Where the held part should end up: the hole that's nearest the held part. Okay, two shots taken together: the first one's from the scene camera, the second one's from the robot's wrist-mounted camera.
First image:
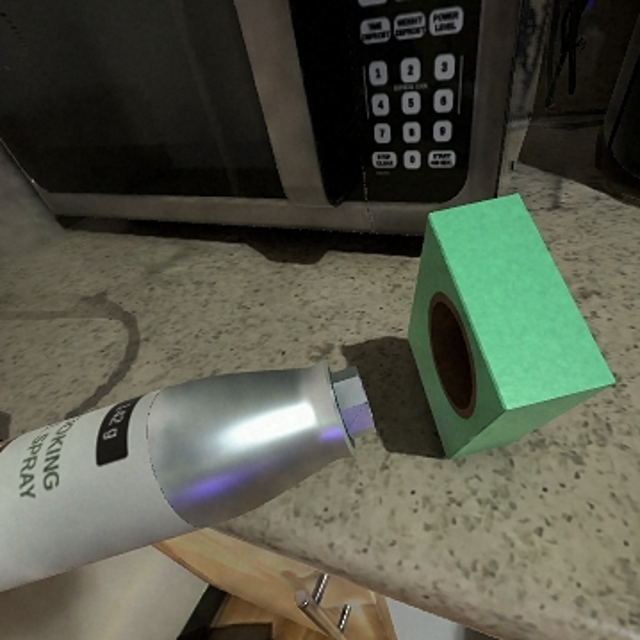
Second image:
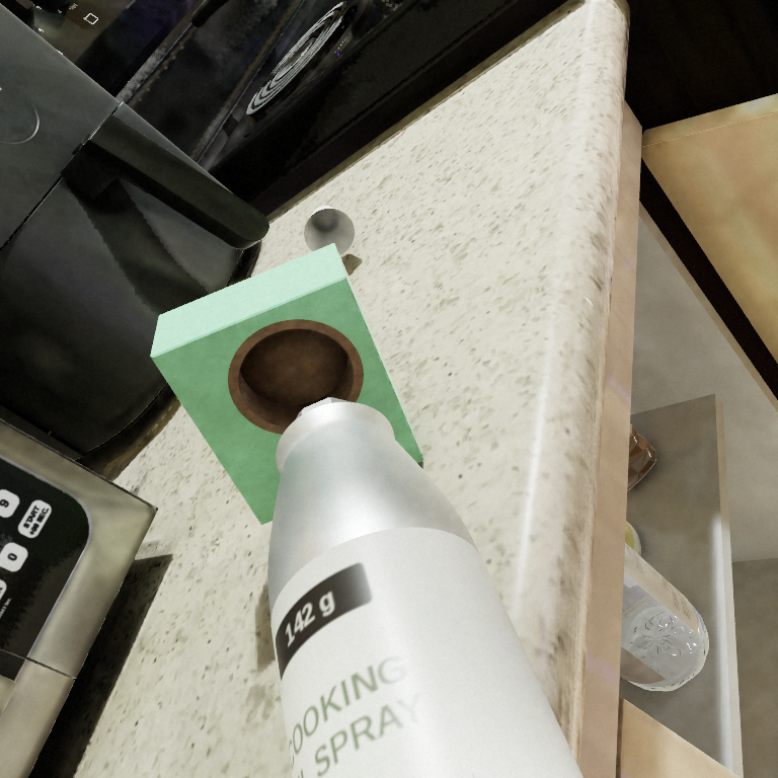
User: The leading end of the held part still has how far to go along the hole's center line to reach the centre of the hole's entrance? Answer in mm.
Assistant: 33.5 mm
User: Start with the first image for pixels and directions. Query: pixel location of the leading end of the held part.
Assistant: [366, 398]
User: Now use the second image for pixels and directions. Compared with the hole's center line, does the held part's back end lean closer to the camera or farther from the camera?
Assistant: Farther
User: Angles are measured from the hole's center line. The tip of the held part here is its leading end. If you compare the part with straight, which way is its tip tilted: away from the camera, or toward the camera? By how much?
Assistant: Toward the camera, 5 degrees
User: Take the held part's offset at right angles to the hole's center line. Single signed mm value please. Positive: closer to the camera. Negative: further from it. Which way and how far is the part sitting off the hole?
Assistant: 0.9
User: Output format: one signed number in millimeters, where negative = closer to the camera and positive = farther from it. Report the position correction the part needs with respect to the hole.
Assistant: 0.9
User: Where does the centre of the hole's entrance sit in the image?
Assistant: [296, 380]
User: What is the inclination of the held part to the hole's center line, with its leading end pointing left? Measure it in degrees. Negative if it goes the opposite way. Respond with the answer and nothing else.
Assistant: +4
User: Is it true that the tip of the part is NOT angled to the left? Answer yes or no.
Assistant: no
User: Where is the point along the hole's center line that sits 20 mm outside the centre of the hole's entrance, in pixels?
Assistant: [301, 411]
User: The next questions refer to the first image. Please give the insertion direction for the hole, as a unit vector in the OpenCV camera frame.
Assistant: [0.97, -0.24, 0.04]
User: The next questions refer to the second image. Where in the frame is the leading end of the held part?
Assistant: [329, 429]
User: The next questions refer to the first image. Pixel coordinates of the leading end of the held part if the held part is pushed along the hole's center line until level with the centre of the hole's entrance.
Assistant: [455, 376]
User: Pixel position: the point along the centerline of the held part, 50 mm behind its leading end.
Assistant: [235, 440]
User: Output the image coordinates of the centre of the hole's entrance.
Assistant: [449, 356]
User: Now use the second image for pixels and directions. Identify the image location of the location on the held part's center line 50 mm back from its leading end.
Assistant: [365, 551]
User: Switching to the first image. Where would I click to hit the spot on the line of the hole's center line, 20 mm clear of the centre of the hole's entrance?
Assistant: [396, 369]
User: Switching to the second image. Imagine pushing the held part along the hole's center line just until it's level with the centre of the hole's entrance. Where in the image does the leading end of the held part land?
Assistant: [318, 374]
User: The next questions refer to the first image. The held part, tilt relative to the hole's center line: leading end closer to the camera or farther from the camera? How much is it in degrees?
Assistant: Closer, 4 deg
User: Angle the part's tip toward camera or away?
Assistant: away
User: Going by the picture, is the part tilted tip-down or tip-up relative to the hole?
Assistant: tip-up
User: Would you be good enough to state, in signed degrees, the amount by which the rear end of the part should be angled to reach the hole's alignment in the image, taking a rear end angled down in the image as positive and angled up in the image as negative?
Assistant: -4°
